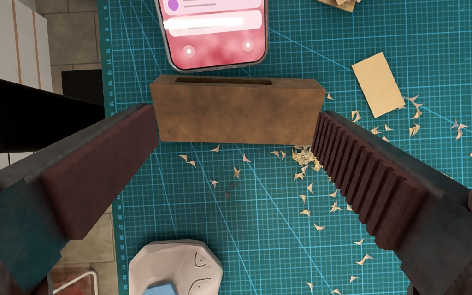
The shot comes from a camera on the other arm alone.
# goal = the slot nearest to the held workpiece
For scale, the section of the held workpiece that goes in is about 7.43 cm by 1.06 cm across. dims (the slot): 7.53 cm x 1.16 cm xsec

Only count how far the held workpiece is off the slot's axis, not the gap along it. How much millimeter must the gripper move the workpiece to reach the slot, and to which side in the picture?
2.8 mm to the right
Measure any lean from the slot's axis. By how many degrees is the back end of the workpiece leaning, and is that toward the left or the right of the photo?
6°, toward the left.
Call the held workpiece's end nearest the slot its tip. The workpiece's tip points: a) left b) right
b
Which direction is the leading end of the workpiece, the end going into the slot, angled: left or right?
right
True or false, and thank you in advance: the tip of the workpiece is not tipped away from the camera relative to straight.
True
